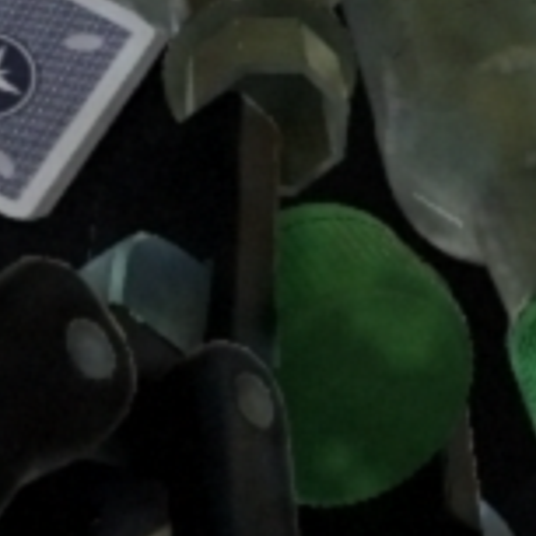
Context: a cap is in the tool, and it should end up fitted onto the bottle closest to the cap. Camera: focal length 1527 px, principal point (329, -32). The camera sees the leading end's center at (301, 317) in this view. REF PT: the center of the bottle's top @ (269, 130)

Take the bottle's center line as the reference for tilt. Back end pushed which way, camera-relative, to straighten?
Away from the camera.
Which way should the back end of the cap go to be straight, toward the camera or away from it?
Away from the camera, by 7°.
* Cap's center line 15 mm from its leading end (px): (356, 391)
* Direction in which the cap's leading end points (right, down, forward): [-0.37, -0.28, 0.89]
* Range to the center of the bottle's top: 19.5 cm
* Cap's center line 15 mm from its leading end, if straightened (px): (318, 417)
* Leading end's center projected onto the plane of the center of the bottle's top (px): (269, 129)
